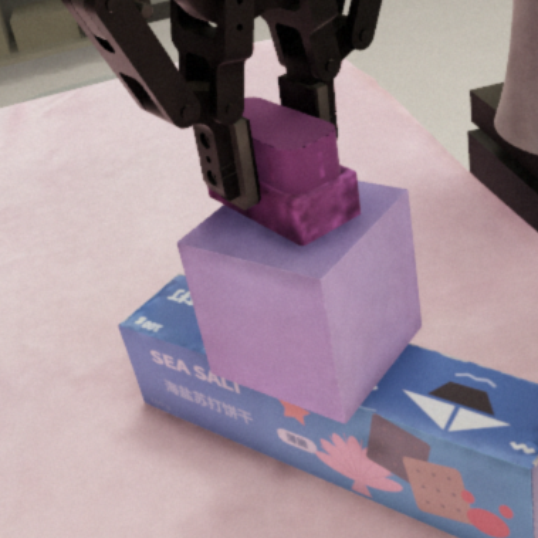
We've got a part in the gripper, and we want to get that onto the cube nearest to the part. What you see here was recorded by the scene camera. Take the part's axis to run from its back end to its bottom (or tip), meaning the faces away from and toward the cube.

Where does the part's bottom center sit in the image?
(281, 204)
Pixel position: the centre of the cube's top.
(293, 214)
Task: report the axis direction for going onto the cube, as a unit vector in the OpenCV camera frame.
[0.19, 0.87, 0.46]
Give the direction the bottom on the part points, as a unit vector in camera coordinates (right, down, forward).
[0.18, 0.86, 0.48]
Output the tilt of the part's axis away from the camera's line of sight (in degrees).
60
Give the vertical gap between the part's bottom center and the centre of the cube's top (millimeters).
3
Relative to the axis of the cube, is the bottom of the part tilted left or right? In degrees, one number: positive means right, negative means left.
-1
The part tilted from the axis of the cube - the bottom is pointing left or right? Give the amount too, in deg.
1° left
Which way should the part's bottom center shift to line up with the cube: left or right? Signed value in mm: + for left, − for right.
-4
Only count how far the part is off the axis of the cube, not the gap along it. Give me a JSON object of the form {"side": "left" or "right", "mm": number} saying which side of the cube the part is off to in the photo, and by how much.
{"side": "left", "mm": 4}
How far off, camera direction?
5 mm too far from the camera.
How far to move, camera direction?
5 mm toward the camera.
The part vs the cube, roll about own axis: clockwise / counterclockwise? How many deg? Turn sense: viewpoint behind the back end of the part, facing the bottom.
17° clockwise
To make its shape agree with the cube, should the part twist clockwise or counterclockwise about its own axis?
Counterclockwise
